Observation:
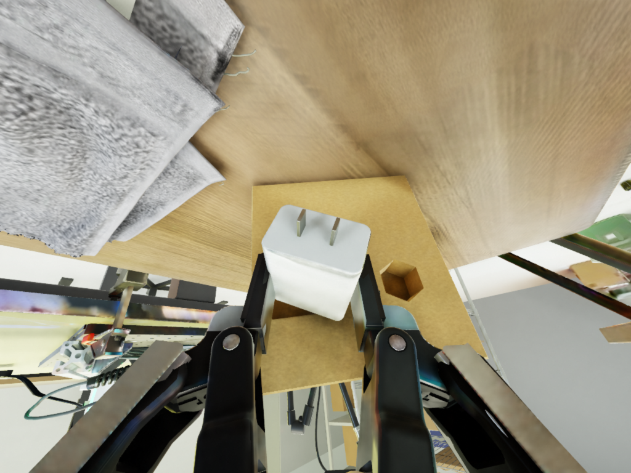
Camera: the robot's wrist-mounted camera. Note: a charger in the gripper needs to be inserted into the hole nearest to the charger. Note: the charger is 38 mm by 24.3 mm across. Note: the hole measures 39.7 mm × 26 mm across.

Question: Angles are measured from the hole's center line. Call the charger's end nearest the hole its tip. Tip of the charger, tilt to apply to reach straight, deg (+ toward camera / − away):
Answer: -7°
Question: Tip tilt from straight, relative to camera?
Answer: 7° toward the camera.
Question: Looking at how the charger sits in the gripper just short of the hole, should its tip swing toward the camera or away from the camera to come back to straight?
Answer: Its tip should swing 7° away from the camera.
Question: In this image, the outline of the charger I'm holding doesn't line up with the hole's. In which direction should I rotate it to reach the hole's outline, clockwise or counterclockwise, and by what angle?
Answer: Counterclockwise, 27°.
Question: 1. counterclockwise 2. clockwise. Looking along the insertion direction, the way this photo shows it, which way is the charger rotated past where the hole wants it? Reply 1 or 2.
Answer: 2
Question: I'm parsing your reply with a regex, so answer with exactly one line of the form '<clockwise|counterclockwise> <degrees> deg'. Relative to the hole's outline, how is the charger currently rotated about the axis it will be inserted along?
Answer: clockwise 27 deg
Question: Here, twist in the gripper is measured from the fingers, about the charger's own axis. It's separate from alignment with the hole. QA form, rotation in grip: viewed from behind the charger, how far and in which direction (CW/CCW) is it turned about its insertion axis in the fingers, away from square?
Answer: 18° CW
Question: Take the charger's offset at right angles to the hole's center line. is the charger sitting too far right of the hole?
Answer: yes
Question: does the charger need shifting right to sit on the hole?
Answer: no
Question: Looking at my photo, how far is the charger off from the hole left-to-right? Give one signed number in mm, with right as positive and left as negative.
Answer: +5.9 mm
